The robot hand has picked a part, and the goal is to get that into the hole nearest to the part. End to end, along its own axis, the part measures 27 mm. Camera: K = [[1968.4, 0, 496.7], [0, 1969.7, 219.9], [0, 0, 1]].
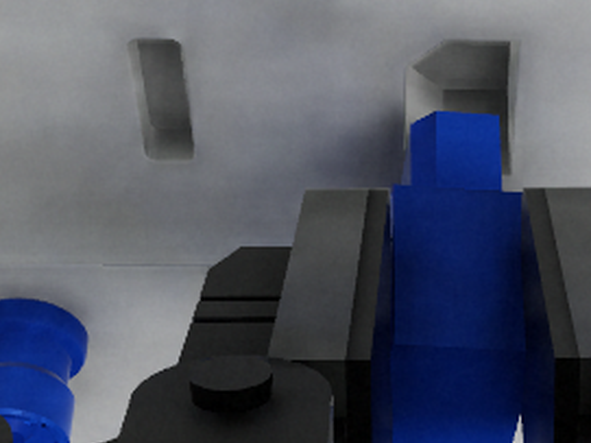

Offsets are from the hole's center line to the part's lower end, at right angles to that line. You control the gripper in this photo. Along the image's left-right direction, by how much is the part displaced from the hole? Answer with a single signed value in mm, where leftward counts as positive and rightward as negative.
+1.5 mm

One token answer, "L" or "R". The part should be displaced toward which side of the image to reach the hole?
R

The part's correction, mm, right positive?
1.5 mm

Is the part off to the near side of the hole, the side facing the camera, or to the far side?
far

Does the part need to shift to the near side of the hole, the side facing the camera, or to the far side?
near
